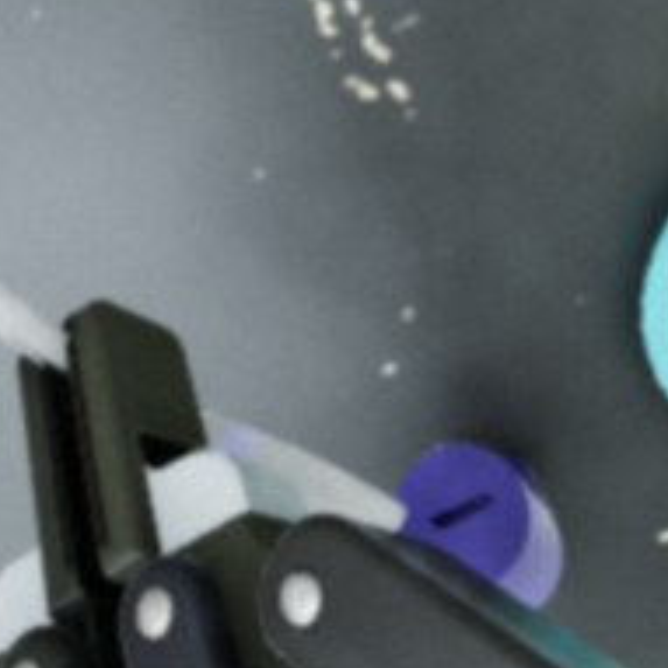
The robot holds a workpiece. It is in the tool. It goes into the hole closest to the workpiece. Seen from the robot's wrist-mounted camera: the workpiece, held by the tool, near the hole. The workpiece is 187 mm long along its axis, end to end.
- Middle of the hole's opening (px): (458, 513)
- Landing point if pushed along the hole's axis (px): (414, 553)
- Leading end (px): (385, 532)

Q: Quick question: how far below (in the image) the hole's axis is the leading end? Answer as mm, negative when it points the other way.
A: 7.2

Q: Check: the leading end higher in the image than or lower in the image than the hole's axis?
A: Lower

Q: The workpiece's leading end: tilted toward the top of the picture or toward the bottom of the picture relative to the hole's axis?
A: Down

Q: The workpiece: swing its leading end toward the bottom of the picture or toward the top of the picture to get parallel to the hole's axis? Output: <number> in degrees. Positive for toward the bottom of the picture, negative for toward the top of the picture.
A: -5
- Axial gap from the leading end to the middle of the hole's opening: 19.4 mm

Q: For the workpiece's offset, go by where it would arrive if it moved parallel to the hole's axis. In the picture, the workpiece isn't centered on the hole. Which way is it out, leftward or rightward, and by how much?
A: Leftward, 10.9 mm

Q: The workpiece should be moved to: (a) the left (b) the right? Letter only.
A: b
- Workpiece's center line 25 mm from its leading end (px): (319, 492)
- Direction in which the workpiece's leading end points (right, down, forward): [0.57, 0.57, 0.59]
